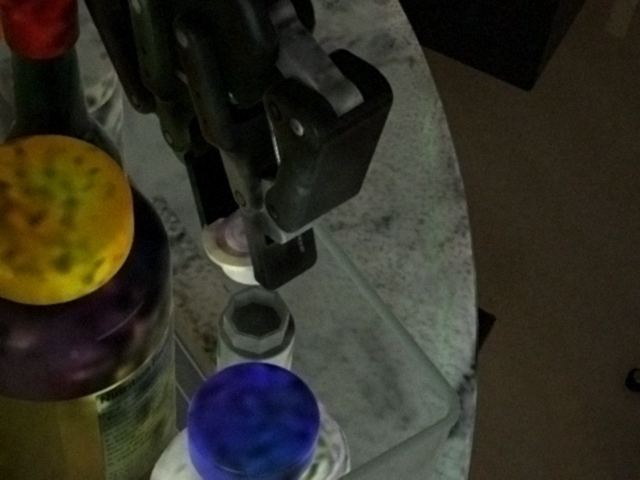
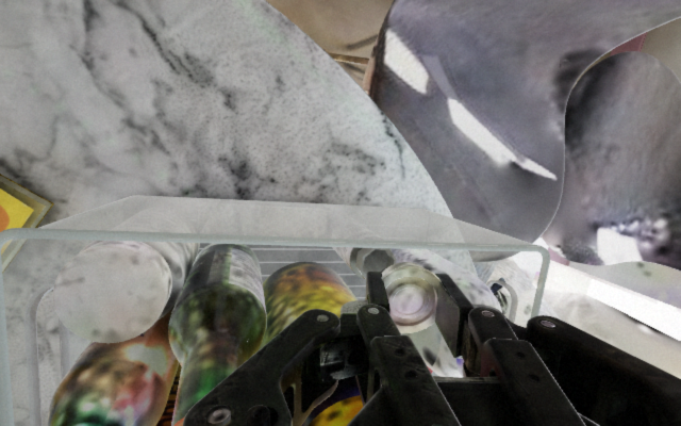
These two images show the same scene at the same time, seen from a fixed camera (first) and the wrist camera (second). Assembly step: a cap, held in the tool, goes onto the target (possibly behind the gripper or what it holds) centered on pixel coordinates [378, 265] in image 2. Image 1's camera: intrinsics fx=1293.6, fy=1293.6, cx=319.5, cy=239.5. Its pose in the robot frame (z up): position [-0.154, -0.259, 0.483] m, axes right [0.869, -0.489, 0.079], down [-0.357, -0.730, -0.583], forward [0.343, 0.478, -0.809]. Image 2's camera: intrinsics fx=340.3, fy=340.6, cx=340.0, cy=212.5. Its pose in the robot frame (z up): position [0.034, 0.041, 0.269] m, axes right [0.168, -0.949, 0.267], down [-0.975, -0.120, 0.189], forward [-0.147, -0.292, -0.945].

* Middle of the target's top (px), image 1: (256, 312)
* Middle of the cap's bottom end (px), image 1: (261, 253)
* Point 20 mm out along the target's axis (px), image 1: (259, 281)
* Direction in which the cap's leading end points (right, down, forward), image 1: [0.20, 0.67, 0.72]
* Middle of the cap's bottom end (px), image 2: (403, 287)
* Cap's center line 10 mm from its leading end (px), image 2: (407, 298)
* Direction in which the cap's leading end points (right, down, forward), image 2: [0.00, -0.32, 0.95]
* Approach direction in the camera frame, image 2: [-0.27, -0.19, 0.94]
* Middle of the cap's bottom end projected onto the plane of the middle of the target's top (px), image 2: (377, 263)
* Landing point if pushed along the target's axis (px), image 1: (257, 309)
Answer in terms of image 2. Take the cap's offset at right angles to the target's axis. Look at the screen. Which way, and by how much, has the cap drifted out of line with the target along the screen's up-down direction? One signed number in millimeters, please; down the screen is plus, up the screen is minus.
-0.9 mm
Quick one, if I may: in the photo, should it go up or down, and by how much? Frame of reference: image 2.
Down, 0.9 mm
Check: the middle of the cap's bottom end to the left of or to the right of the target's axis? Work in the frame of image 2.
Left
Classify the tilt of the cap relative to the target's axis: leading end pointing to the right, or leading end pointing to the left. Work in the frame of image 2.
Right
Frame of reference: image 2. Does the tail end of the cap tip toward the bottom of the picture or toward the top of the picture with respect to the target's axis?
Down
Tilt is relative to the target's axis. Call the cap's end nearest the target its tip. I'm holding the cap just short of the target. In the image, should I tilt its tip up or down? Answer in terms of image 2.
Down
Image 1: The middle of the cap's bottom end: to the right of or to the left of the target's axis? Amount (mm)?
Right, 0.2 mm
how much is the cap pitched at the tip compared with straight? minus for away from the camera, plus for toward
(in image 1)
+7°
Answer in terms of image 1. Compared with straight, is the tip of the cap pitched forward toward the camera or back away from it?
The tip is pitched forward toward the camera.
